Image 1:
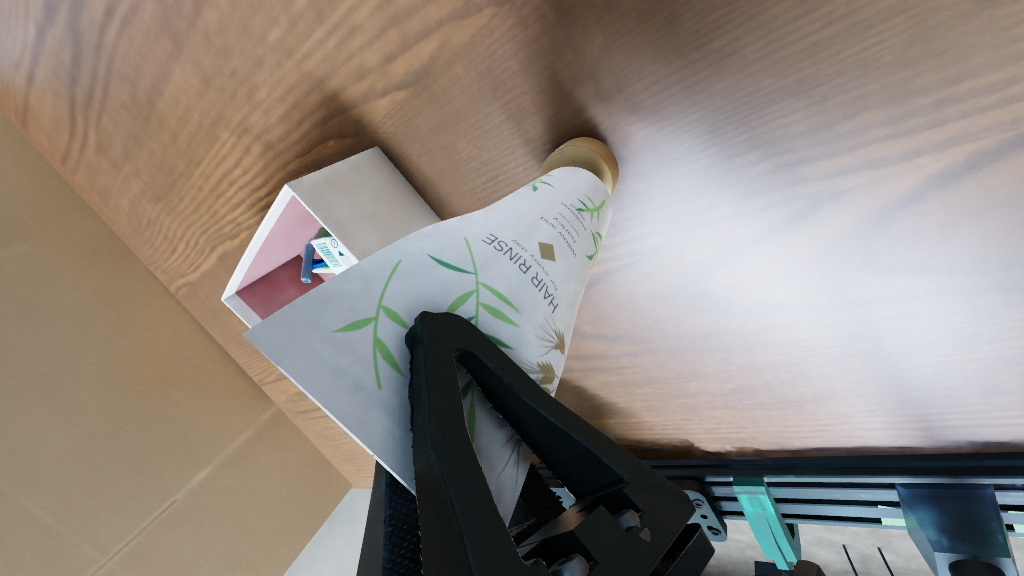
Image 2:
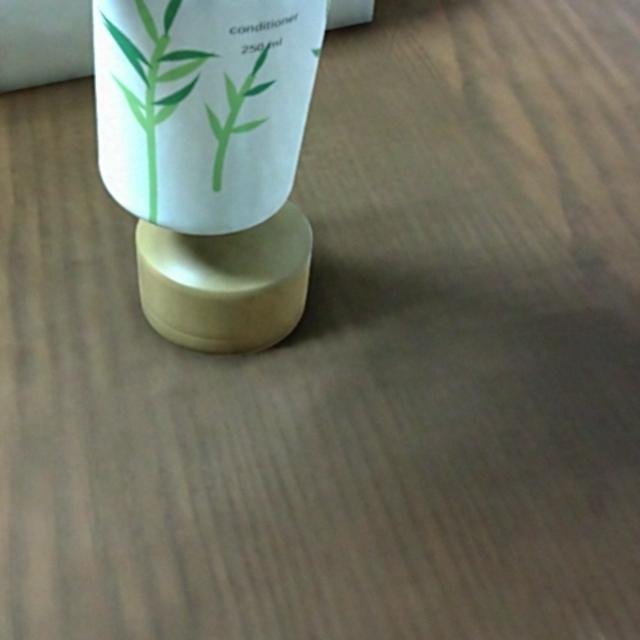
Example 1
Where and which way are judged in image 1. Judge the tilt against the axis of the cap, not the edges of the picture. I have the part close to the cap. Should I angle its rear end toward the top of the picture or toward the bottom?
Bottom

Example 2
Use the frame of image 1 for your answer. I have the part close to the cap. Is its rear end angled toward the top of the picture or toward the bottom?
Top

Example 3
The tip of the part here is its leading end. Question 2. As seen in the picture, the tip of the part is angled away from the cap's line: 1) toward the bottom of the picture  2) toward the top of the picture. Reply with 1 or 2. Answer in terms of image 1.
1

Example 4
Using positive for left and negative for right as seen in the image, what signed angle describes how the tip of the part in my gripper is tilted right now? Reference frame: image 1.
2.7°

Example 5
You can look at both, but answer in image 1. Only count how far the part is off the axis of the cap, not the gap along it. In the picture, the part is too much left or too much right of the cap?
Too much right

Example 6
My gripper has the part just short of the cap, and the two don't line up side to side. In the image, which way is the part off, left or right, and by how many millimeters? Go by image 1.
Right, 4.6 mm

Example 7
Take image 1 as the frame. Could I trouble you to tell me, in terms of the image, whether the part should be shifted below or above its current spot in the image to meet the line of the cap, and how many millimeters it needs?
Above, 6.1 mm
